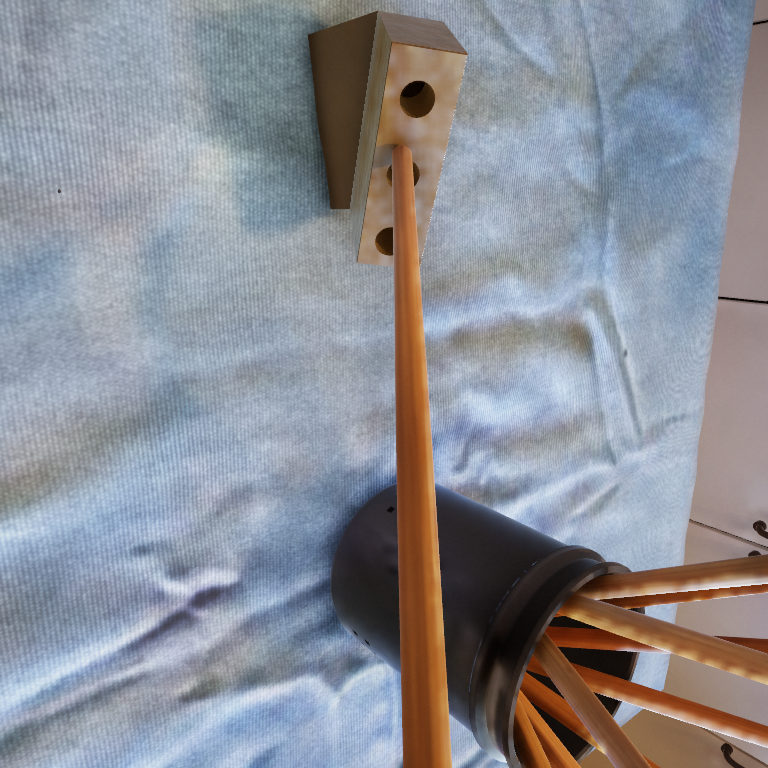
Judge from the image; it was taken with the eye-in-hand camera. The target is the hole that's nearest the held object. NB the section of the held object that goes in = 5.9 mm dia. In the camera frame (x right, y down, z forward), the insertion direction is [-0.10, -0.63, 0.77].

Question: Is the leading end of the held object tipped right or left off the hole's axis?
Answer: Right

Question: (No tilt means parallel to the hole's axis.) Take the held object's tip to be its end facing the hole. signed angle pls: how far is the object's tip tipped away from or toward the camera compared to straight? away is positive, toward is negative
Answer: -13°

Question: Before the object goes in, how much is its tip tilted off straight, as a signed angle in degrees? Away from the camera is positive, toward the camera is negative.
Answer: -13°

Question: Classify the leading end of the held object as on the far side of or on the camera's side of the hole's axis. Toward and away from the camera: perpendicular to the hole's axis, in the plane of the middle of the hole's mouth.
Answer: Camera's side

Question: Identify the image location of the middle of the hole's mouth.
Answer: [403, 175]

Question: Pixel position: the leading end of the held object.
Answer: [401, 151]

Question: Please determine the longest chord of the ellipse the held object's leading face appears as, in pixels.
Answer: 20

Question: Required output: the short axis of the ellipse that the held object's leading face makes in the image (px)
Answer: 17

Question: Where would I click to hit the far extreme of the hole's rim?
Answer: [407, 190]

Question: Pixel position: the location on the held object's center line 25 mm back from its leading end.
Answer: [404, 210]

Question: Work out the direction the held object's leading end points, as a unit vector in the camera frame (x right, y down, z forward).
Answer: [-0.01, -0.82, 0.58]

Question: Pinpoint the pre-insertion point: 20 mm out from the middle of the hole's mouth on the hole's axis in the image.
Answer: [412, 204]

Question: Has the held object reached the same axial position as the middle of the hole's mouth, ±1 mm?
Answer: Yes

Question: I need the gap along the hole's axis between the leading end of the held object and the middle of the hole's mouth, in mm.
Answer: 0.7

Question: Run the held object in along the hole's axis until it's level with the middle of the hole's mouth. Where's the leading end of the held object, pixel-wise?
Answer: [401, 150]

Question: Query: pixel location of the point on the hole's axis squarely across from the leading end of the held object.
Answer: [403, 176]
